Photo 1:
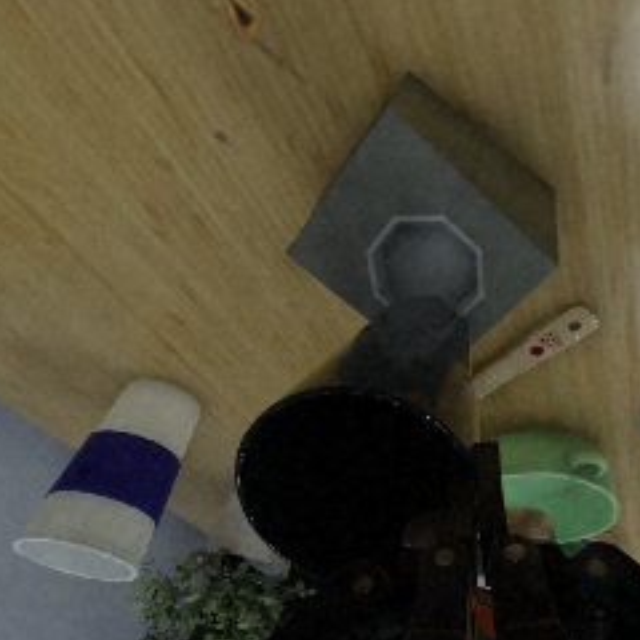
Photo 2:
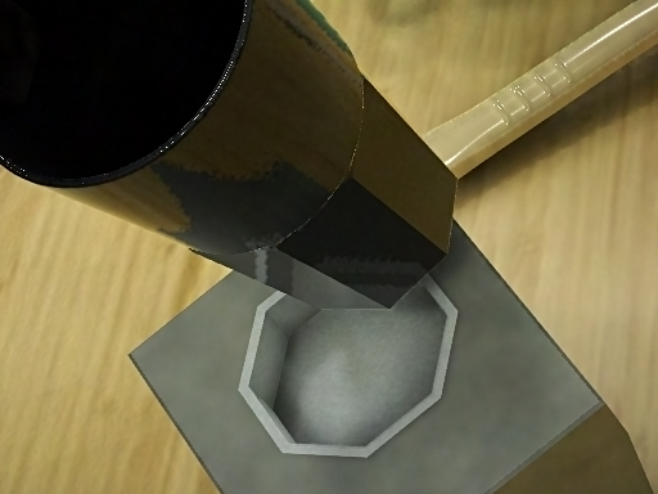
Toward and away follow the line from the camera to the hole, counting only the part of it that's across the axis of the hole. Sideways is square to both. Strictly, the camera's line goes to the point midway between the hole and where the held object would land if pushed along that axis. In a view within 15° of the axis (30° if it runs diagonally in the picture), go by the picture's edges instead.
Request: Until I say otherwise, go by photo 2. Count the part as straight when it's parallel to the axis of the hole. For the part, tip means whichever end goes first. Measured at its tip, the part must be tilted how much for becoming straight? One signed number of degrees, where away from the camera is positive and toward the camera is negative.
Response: -3°

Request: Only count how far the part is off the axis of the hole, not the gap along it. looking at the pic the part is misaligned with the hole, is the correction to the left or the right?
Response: to the left

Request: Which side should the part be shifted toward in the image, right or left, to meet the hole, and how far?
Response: Left, 27.2 mm

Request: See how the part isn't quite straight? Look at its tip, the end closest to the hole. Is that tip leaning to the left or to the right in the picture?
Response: Right

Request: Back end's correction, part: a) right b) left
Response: a

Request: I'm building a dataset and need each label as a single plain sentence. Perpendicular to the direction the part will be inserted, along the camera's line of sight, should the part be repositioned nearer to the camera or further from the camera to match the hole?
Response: It should be repositioned nearer to the camera.

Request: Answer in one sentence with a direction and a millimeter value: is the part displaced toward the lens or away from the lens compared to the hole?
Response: It is displaced 20.4 mm away from the lens.
